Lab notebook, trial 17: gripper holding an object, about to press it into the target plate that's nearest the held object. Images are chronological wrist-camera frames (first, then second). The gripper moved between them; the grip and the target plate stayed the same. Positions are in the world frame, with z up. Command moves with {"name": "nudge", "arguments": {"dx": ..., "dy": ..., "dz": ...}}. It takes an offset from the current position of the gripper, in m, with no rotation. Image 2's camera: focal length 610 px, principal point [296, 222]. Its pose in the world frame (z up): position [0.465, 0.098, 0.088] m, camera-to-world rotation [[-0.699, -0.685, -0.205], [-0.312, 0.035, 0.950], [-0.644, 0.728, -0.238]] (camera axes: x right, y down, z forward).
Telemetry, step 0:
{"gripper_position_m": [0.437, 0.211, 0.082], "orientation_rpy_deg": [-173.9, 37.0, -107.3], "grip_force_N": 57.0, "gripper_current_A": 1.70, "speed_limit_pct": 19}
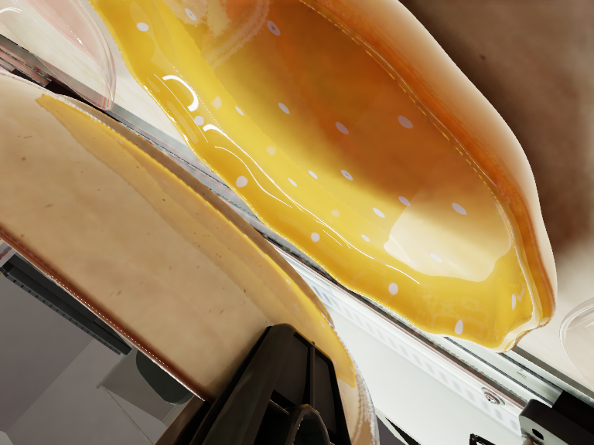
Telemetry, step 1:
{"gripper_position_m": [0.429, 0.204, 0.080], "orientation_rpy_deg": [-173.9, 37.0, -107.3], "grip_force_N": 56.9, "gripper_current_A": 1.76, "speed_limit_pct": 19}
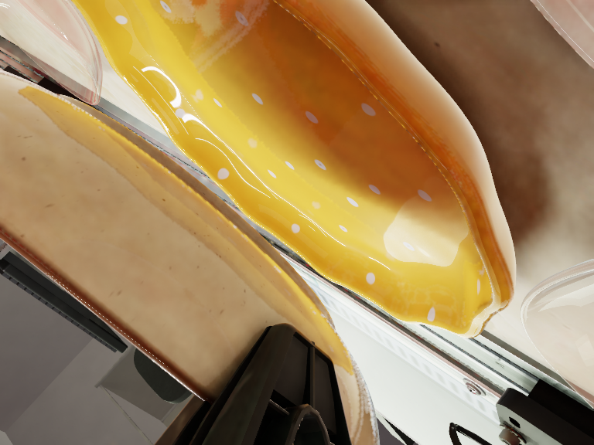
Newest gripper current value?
1.76 A
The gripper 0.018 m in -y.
{"name": "nudge", "arguments": {"dx": 0.000, "dy": -0.018, "dz": 0.000}}
